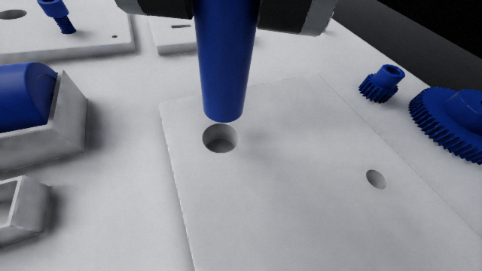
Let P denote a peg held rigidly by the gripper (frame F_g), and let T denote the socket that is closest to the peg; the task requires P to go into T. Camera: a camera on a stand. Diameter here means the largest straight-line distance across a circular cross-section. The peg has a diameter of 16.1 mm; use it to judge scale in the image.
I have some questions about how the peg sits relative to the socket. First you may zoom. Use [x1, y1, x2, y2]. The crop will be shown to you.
[130, 0, 360, 230]
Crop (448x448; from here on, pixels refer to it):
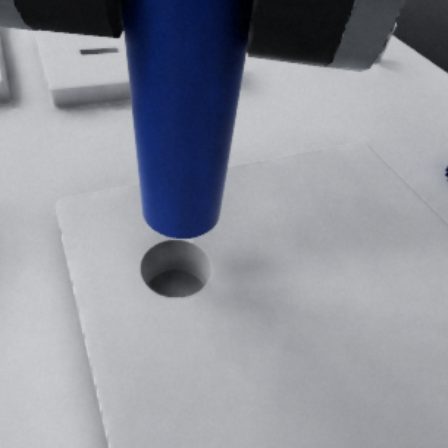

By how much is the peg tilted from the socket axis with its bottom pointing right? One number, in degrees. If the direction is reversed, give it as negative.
0.5

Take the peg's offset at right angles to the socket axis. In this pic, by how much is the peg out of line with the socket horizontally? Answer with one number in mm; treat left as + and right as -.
-1 mm

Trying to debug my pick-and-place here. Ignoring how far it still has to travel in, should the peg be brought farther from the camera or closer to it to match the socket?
Closer

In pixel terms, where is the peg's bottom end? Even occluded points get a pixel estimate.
(181, 210)

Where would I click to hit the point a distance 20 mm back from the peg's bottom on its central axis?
(184, 124)

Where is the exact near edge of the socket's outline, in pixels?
(175, 297)

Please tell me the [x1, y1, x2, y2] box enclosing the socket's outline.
[140, 239, 211, 297]

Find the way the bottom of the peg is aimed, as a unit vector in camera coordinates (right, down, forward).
[-0.10, 0.58, 0.81]

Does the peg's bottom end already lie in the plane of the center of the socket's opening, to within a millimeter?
no

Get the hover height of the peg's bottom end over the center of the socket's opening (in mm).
16

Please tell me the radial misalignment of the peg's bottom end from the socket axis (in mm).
3
